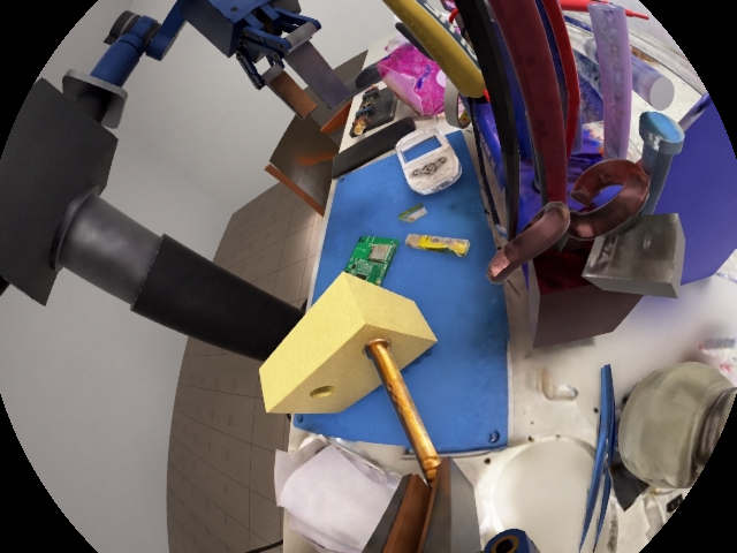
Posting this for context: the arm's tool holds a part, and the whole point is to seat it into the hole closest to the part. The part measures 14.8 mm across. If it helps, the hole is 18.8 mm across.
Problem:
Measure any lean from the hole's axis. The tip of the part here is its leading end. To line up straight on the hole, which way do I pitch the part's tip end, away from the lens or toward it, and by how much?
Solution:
Toward the lens, 2°
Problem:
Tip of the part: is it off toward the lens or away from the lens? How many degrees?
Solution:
Away from the lens, 2°
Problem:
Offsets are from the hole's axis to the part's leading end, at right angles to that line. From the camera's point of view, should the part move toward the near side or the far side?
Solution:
Toward the far side.
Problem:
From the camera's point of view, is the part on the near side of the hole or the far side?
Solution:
The near side.
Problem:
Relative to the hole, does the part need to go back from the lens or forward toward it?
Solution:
Back from the lens, 7.0 mm.
